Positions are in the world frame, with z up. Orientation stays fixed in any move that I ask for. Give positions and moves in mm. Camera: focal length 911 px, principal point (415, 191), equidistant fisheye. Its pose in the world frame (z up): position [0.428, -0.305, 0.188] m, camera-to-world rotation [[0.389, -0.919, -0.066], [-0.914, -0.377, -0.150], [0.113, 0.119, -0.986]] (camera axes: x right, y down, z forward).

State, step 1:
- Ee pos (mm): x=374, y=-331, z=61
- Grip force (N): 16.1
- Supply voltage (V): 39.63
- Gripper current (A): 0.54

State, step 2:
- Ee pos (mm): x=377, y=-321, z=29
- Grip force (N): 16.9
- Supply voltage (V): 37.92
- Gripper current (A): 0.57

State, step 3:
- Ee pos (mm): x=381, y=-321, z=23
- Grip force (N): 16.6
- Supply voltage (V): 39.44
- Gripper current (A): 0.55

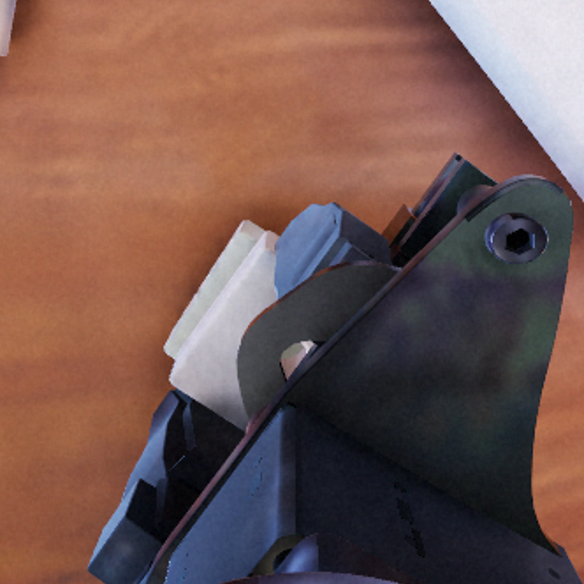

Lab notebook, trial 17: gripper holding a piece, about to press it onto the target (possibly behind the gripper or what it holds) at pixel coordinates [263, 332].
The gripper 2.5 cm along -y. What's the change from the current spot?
x=0, y=-25, z=0
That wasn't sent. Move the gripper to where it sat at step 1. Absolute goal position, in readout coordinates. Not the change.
x=374, y=-331, z=61
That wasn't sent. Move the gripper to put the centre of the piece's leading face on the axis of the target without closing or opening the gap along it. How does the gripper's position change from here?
x=-2, y=4, z=0
